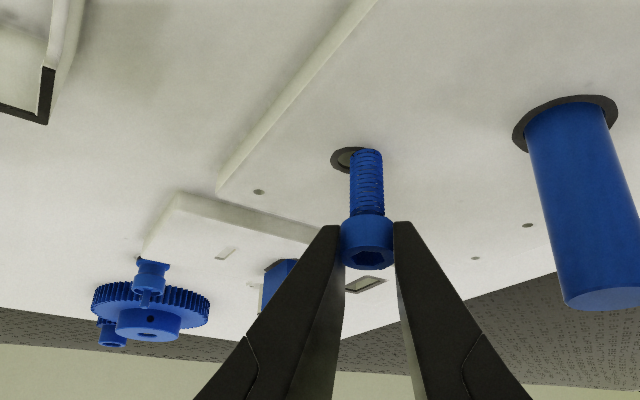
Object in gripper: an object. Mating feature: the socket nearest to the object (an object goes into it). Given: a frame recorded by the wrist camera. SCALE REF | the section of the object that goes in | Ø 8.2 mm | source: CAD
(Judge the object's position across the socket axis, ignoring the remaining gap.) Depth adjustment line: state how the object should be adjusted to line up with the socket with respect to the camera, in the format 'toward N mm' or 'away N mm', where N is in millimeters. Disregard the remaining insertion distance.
away 2.0 mm

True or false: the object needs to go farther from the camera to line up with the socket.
True

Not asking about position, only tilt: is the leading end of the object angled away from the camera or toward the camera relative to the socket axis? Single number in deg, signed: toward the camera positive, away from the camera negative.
-4

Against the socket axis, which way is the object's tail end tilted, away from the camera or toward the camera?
toward
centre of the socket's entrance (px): (354, 160)
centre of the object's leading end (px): (366, 158)
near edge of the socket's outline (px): (354, 151)
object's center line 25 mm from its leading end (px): (367, 246)
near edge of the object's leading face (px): (366, 148)
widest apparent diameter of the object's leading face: 33 px
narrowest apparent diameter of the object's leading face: 20 px
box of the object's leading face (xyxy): [349, 148, 382, 168]

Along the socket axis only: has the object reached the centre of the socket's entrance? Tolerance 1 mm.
yes
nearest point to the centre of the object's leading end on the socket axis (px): (354, 163)
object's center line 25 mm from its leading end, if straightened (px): (368, 249)
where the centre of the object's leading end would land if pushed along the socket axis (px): (366, 156)
